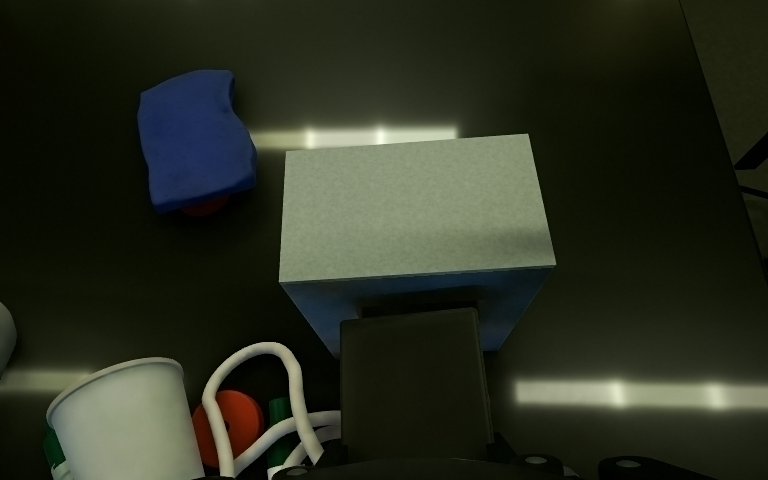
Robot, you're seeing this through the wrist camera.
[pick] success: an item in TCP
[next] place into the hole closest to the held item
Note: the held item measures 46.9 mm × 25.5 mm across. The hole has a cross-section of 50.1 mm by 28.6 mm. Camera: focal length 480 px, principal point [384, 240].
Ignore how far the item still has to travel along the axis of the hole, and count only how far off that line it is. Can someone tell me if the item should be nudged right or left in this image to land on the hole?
It should be nudged right.

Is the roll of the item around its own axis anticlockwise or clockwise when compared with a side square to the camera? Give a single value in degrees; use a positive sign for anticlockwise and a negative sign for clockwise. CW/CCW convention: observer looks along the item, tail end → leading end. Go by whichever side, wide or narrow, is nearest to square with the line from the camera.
7.4

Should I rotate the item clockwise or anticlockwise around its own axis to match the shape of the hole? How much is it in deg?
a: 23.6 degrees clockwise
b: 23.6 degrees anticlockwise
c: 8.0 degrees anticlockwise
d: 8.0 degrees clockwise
d

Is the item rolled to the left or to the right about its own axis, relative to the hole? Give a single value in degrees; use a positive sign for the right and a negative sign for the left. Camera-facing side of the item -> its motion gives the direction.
-8.0

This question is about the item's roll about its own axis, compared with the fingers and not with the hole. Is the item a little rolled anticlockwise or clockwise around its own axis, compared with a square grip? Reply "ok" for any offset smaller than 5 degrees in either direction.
anticlockwise

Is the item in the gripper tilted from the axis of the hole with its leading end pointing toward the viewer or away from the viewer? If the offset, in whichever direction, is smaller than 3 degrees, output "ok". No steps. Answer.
ok

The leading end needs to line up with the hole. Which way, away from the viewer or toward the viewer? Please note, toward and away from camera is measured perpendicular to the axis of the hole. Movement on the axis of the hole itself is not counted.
away

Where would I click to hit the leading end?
[411, 321]

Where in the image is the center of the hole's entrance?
[420, 314]

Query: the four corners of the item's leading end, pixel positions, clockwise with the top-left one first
[338, 319], [476, 305], [478, 323], [356, 334]

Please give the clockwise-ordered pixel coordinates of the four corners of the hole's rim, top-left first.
[354, 307], [488, 299], [479, 320], [362, 327]

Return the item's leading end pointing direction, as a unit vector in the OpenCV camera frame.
[-0.05, -0.91, 0.40]

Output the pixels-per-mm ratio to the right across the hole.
2.5

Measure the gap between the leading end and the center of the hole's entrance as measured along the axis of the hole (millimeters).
7.9

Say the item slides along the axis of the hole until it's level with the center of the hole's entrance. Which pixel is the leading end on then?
[409, 300]

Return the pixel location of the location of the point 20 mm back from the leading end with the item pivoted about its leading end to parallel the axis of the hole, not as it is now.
[415, 378]
